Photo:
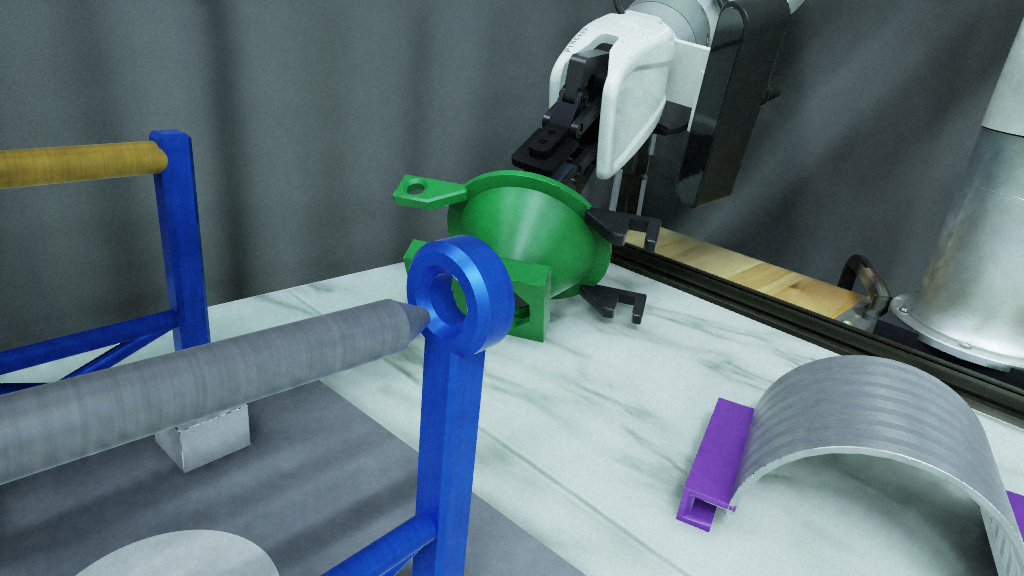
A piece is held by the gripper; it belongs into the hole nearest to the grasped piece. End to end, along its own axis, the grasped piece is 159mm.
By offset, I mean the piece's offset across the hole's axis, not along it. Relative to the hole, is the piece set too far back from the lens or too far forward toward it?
Too far back from the lens, 1.7 mm.
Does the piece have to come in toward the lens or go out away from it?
in
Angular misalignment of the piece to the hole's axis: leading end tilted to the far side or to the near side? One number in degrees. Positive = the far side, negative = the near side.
1
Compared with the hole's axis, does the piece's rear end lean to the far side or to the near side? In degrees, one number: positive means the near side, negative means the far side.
1
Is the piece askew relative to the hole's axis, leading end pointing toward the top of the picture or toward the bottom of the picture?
Down
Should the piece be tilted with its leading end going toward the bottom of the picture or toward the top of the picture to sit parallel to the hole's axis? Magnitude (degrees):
Up, 3 degrees
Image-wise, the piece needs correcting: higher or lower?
Higher
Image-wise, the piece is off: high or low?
Low
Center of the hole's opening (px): [440, 302]
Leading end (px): [425, 316]
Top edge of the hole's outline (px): [428, 268]
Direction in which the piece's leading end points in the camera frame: [0.66, -0.19, 0.72]
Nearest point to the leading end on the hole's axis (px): [426, 307]
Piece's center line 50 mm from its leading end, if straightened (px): [203, 394]
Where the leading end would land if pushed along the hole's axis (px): [438, 311]
